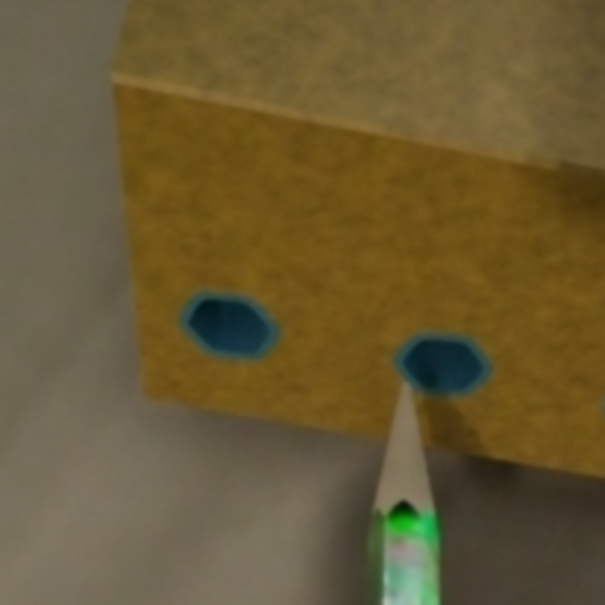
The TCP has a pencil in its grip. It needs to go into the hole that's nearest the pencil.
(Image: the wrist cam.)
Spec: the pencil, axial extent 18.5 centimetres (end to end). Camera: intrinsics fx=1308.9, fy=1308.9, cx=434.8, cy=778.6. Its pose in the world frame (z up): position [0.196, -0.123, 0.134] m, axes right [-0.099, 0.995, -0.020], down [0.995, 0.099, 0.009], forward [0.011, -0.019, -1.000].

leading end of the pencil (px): (405, 385)
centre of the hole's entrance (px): (443, 365)
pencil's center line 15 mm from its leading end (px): (404, 495)
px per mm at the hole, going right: 8.5
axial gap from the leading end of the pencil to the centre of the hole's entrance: 6 mm
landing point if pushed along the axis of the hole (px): (411, 339)
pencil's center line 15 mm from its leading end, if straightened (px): (391, 498)
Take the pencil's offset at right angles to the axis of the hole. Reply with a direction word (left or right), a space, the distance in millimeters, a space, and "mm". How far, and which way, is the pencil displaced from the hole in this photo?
left 4 mm
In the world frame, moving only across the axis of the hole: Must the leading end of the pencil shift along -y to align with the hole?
no
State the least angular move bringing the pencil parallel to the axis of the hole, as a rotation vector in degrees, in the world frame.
[2, 2, -5]
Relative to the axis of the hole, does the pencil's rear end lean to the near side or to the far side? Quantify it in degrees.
2.7 degrees to the near side
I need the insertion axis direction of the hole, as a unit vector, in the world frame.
[-0.93, 0.00, -0.36]
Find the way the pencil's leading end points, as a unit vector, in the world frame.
[-0.91, -0.10, -0.40]
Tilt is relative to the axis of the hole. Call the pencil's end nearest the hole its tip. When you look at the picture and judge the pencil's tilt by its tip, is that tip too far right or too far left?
The tip is too far left.
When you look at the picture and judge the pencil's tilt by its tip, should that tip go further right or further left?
The tip should go further right.
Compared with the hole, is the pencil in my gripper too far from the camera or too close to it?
It's too close to the camera.
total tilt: 6.0 degrees
